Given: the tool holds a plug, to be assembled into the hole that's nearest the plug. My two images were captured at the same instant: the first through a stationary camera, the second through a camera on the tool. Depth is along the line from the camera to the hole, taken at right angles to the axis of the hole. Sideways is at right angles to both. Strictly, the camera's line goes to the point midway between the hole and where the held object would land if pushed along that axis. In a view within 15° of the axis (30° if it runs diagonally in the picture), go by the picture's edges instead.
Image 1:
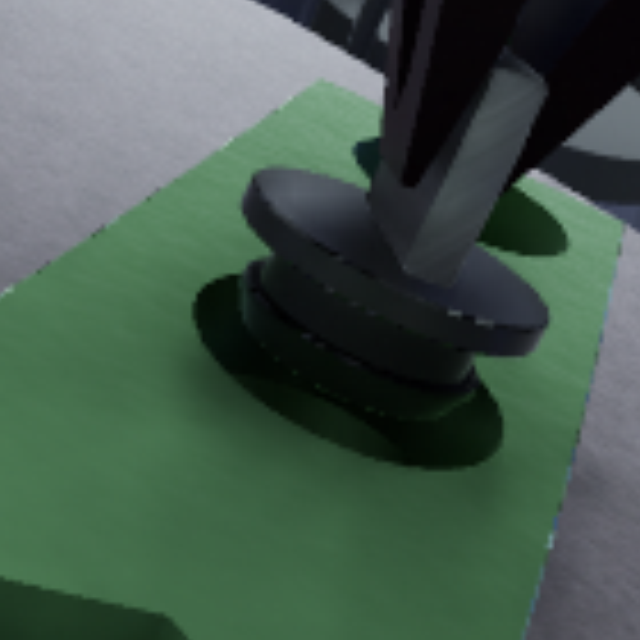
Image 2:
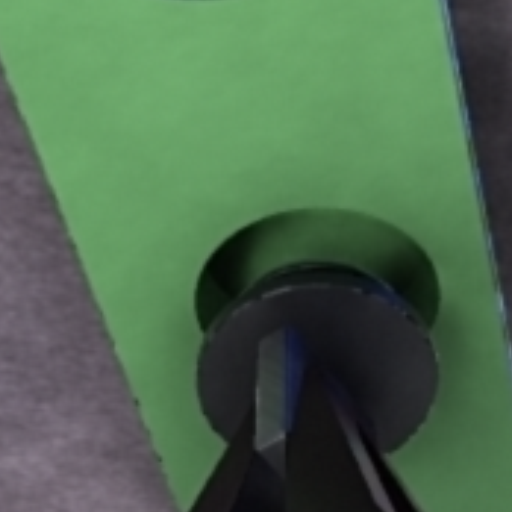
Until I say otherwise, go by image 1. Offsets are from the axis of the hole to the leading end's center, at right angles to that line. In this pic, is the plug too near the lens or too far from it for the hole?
Too near

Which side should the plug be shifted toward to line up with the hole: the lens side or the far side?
the far side

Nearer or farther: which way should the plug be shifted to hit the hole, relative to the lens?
Farther

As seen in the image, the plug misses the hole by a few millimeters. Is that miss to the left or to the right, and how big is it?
To the left, 0.8 mm

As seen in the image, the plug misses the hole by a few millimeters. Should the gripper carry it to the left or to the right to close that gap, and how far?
To the right, 0.8 mm

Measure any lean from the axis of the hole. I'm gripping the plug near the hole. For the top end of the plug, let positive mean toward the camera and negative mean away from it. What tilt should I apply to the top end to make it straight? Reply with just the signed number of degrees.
6.3

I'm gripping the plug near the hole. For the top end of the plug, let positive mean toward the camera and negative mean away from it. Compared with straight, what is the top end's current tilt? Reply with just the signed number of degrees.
-6.3
